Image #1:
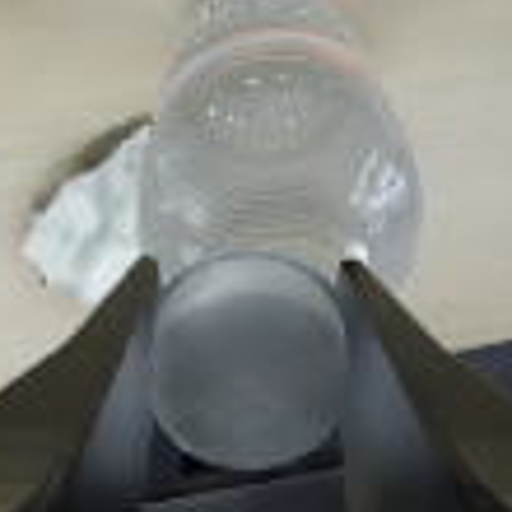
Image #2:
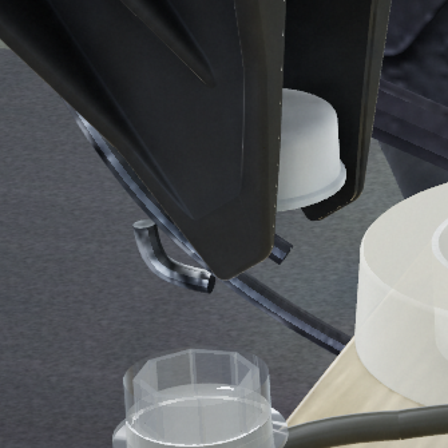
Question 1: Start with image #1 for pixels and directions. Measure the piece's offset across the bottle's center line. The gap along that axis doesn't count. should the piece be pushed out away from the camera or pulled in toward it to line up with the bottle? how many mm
pushed out away from the camera, 11.4 mm
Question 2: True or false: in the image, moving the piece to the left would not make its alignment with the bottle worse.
False
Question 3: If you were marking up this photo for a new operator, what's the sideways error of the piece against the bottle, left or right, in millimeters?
Left, 6.7 mm
